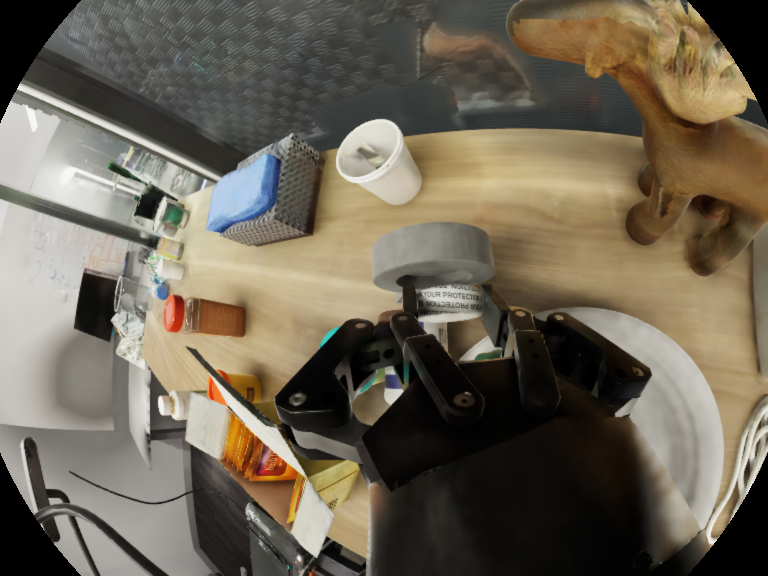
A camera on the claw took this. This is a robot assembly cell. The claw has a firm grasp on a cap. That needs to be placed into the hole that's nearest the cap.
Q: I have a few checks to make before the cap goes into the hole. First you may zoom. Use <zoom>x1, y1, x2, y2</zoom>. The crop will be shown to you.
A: <zoom>380, 200, 560, 380</zoom>
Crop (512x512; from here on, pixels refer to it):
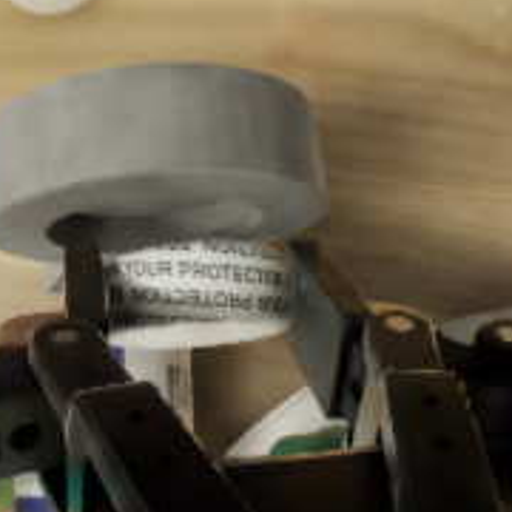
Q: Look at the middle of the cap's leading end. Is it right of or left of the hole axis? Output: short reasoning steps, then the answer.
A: Leading end at (191, 263), hole at (154, 228)
Gap along the axis ≈ 7.6 mm
Pushed straight in, it lands at (188, 227)
Its miss has a component of 34.4 px right
Scale that way ≈ 4.76 px/mm
Offset = 34.4 / 4.76 = 7.2 mm
Final answer: Right
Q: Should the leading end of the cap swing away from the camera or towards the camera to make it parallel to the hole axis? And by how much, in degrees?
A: Towards, 1 degree
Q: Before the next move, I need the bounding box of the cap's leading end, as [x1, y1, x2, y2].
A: [98, 238, 284, 283]
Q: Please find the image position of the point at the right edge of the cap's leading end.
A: (284, 255)
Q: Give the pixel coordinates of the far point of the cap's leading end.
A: (191, 282)
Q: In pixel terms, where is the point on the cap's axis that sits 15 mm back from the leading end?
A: (197, 334)
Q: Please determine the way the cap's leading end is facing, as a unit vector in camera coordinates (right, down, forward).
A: [-0.03, -0.97, 0.25]
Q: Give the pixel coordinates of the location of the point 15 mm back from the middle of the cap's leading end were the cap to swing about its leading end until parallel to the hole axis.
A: (197, 334)
